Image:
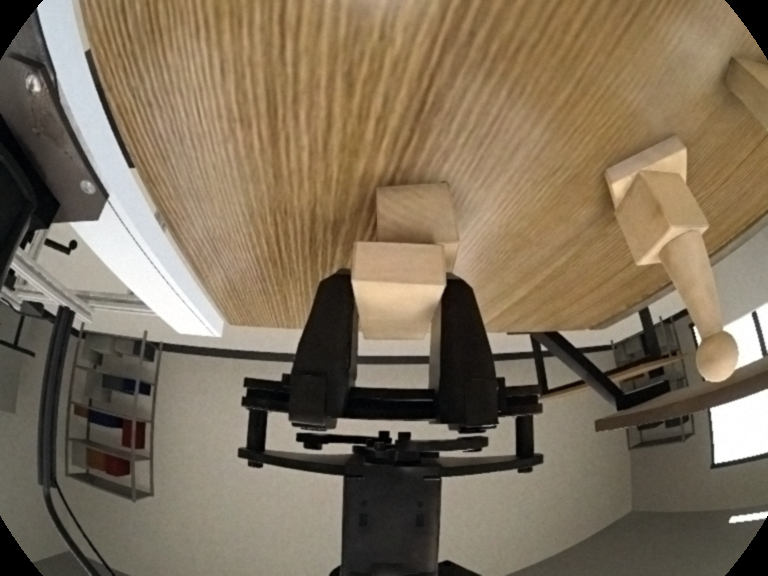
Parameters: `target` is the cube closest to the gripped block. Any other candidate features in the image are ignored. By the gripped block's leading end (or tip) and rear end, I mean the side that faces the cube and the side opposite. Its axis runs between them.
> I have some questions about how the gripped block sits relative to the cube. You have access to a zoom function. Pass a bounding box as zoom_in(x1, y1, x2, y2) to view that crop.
zoom_in(300, 140, 540, 380)
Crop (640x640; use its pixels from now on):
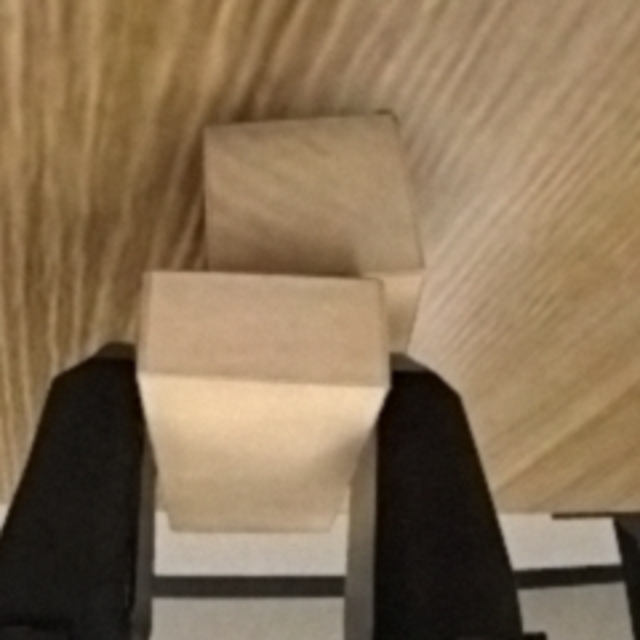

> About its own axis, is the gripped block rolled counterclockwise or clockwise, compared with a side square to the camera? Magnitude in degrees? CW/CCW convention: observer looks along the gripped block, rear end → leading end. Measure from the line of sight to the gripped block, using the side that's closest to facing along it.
Clockwise, 2°

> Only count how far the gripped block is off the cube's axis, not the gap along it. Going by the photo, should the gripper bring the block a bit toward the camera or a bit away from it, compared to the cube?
A bit toward the camera, 4.8 mm.

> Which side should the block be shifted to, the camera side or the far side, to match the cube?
The camera side, 4.8 mm.

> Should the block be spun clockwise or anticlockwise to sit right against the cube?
anticlockwise

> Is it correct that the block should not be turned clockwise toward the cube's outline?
Yes

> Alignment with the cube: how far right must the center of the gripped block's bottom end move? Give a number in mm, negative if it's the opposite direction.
9.6

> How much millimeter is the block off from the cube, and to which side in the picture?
9.6 mm to the left

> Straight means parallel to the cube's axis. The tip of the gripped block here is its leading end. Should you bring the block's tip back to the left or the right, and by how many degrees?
The left, 4°

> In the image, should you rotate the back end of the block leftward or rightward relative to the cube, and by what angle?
Rightward, 4°

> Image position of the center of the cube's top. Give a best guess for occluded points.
x=317, y=336

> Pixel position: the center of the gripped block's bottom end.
x=256, y=385

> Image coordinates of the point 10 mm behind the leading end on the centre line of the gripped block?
x=255, y=448

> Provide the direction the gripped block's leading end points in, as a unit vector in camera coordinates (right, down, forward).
[0.03, -0.90, 0.43]

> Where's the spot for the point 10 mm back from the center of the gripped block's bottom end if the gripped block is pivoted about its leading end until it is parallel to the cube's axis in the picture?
x=260, y=447

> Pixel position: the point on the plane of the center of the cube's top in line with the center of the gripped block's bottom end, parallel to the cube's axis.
x=254, y=357
